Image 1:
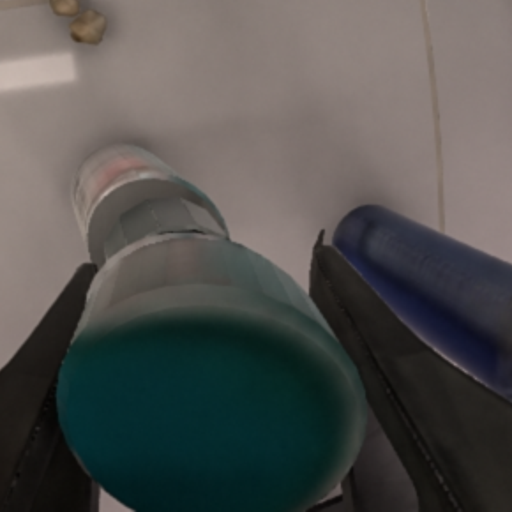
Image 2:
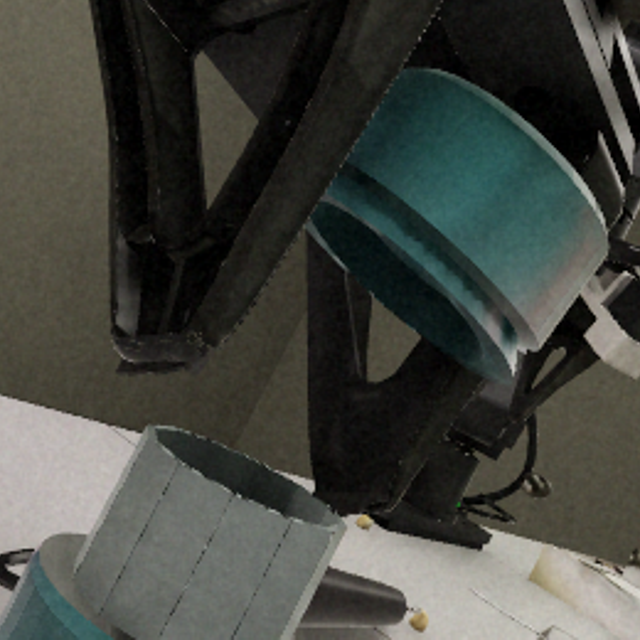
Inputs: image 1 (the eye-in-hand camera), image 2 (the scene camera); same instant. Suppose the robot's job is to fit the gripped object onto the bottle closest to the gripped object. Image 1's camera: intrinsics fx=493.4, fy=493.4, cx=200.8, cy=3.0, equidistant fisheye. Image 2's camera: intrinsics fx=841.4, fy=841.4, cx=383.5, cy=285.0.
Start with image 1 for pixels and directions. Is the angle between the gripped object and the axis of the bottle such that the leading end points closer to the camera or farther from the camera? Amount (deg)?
farther, 11°
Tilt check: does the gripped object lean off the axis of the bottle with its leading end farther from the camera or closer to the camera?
farther
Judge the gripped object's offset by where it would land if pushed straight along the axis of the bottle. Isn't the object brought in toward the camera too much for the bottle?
Yes
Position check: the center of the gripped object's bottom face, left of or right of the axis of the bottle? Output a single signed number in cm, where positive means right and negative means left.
-0.1
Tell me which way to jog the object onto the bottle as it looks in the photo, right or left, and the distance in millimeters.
Right, 1 millimeter
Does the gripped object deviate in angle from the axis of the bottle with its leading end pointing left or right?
right
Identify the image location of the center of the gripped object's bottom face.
[203, 354]
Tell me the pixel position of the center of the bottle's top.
[180, 286]
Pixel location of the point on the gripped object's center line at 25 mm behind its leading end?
[197, 453]
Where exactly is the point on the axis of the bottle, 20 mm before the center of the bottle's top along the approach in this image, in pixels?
[202, 333]
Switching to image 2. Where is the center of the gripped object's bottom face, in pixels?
[392, 283]
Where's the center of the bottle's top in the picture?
[247, 475]
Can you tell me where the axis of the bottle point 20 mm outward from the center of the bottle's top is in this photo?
[314, 347]
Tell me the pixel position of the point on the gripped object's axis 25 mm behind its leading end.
[504, 160]
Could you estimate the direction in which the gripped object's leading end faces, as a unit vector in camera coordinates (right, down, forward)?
[-0.66, 0.72, -0.20]
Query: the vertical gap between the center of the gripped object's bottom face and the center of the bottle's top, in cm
3.3 cm
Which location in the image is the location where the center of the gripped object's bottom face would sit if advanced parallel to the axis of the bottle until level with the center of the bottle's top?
[283, 495]
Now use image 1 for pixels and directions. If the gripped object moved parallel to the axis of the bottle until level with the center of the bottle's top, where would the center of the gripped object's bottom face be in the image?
[165, 269]
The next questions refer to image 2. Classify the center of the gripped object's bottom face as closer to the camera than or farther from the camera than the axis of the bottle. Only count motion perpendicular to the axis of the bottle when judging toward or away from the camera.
closer
